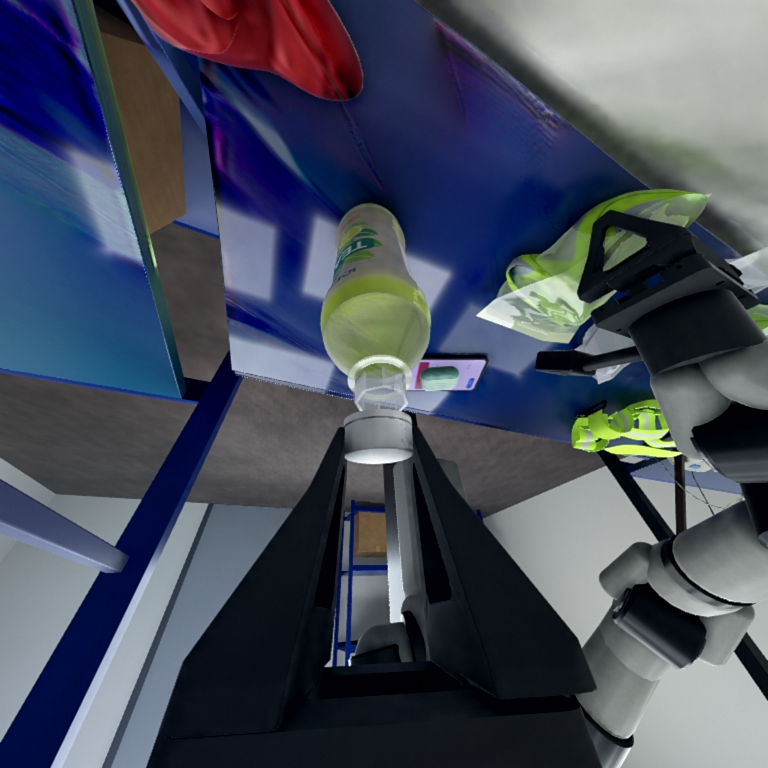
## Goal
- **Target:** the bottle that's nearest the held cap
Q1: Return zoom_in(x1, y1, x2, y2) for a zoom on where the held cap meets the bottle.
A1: zoom_in(320, 350, 440, 470)
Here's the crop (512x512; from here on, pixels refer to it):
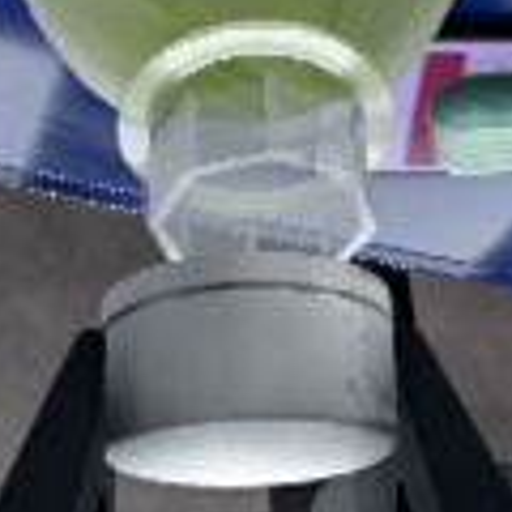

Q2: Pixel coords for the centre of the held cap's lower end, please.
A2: x=246, y=307

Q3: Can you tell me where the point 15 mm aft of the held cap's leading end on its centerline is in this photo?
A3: x=251, y=447

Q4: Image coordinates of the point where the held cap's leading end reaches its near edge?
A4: x=242, y=251

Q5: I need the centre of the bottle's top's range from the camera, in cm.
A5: 11.3 cm

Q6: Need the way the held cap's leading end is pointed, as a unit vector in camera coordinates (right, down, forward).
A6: [-0.04, -0.88, 0.48]

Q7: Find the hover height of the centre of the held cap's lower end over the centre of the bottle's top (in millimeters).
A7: 5.6 mm

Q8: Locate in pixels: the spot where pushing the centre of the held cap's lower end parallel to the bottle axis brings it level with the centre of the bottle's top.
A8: x=245, y=265

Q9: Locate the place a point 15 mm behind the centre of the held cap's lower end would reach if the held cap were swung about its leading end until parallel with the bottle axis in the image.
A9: x=251, y=434

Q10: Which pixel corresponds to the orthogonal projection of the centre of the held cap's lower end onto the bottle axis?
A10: x=264, y=269

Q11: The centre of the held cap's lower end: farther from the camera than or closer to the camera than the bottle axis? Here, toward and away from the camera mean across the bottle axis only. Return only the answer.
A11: farther

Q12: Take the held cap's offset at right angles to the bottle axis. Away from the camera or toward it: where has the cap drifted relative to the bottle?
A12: Away from it

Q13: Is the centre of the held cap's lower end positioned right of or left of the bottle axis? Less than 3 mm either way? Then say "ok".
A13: ok

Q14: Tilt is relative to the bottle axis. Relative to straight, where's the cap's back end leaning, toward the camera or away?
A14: It's leaning away from the camera.

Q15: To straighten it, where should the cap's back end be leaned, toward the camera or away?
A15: It should be leaned toward the camera.
